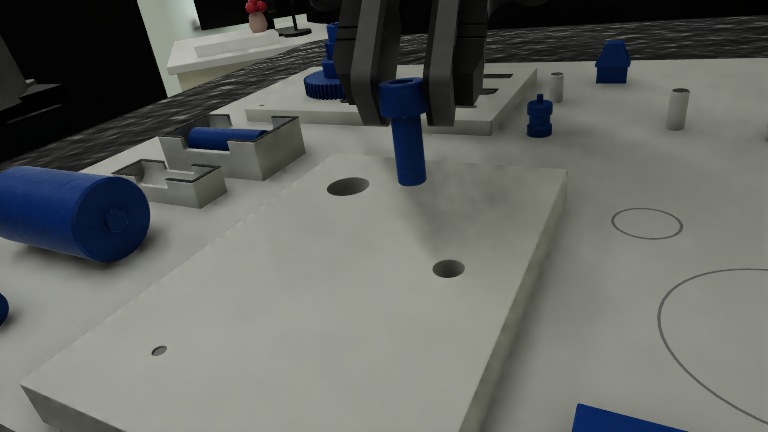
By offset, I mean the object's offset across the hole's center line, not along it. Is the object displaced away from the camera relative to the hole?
Yes

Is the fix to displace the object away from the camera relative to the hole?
No

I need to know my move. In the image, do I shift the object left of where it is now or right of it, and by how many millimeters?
Right of it, 7.8 mm

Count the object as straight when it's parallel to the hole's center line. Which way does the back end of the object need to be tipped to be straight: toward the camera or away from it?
The back end needs to be tipped toward the camera.

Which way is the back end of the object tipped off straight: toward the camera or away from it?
The back end is tipped away from the camera.

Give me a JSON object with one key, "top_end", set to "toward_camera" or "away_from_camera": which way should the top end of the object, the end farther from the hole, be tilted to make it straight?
{"top_end": "toward_camera"}
